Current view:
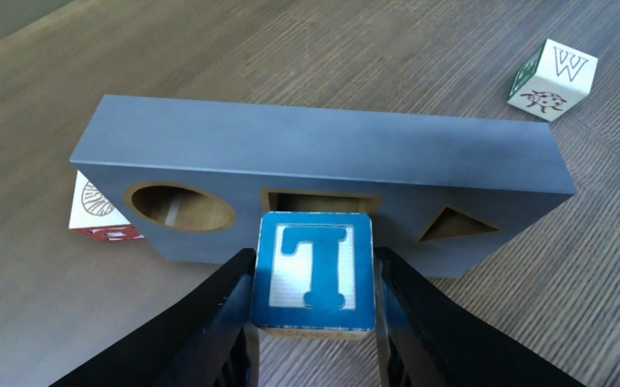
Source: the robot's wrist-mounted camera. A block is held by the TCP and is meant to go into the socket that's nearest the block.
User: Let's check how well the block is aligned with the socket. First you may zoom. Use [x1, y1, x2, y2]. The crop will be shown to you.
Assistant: [150, 117, 420, 387]
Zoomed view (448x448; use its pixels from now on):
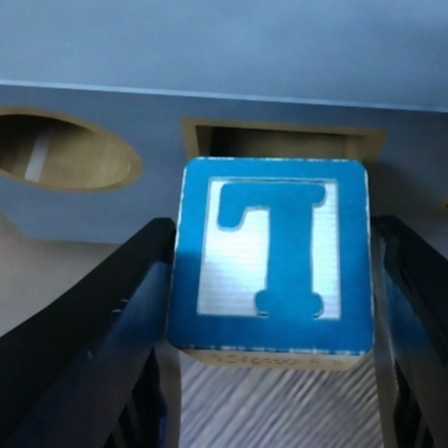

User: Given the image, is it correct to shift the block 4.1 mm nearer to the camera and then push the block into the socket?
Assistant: Not yet. That move goes the wrong way. Swing the block's rear end 3 degrees nearer to the camera, pivoting on its leading end. Roll it 5 degrees clockwise, as seen from its rear end. Shift the block 4.1 mm further from the camera. Then slide it straight in.

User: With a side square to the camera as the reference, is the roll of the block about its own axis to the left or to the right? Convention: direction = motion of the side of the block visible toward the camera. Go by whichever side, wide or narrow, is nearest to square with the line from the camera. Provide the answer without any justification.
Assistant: left
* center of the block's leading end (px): (277, 189)
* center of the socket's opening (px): (278, 169)
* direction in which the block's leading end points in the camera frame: [0.04, -0.88, 0.47]
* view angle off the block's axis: 69 degrees
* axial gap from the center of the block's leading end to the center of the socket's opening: 6.4 mm
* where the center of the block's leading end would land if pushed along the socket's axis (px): (278, 160)
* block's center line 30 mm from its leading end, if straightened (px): (270, 357)
